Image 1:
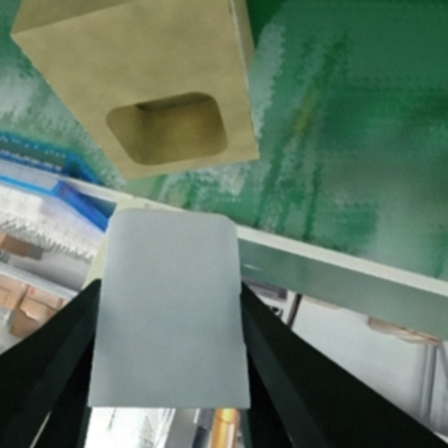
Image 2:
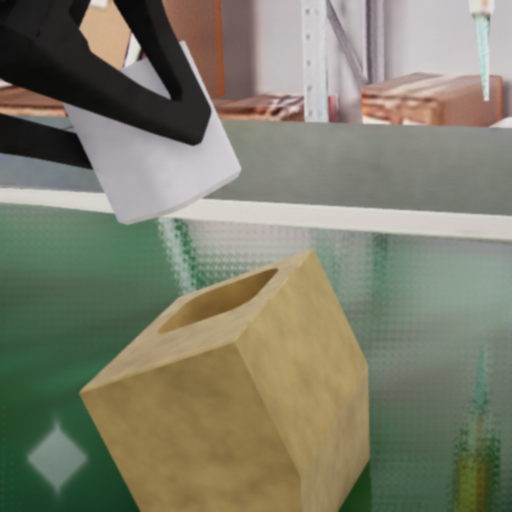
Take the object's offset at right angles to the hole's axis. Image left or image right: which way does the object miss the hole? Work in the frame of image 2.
Image right
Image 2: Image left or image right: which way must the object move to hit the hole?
Image left
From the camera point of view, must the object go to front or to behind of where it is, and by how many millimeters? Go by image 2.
To front, 3.3 mm
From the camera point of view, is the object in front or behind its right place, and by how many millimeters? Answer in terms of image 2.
Behind, 3.3 mm
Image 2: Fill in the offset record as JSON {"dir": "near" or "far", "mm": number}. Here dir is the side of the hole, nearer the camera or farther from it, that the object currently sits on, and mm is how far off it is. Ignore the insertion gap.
{"dir": "far", "mm": 3.3}
